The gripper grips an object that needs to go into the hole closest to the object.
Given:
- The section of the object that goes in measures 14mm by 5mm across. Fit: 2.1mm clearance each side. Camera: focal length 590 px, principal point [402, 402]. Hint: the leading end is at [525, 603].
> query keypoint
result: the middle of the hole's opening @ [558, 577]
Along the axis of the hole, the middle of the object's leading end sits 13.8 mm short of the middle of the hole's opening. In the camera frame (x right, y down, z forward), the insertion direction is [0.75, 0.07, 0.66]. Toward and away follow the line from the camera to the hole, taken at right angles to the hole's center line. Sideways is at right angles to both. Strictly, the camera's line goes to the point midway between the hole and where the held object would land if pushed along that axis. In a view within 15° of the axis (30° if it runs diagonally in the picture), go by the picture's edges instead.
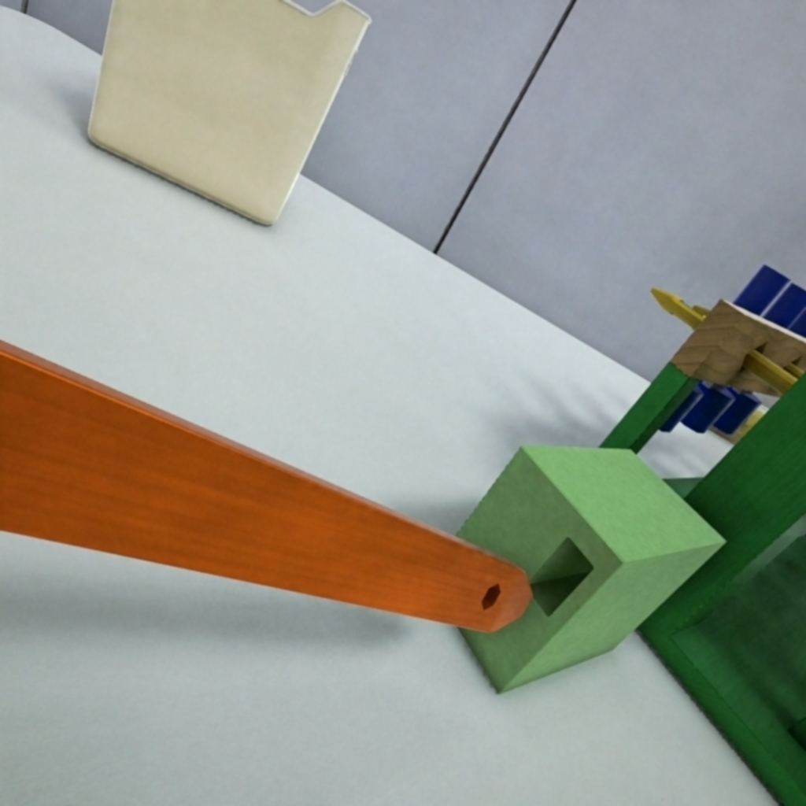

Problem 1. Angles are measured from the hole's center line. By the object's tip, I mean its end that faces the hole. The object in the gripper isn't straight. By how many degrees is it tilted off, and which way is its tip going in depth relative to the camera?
17.4°, tip away from the camera
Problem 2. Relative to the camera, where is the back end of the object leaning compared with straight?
Toward the camera
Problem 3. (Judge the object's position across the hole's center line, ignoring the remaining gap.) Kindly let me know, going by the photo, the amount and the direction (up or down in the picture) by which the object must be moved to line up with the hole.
Up, 4 mm
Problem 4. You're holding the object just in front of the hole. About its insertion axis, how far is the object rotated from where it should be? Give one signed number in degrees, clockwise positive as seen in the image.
-21.2°
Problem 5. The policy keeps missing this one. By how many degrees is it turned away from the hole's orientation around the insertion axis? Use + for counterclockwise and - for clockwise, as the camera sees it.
21.2°
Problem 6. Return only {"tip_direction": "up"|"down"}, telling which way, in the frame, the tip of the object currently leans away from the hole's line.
{"tip_direction": "down"}
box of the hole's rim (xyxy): [524, 535, 594, 618]
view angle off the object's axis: 24.3°
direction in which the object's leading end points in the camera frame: [0.56, 0.38, 0.73]
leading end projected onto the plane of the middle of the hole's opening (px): [562, 594]
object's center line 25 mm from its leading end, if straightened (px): [443, 623]
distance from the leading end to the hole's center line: 0.4 cm
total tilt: 21.3°
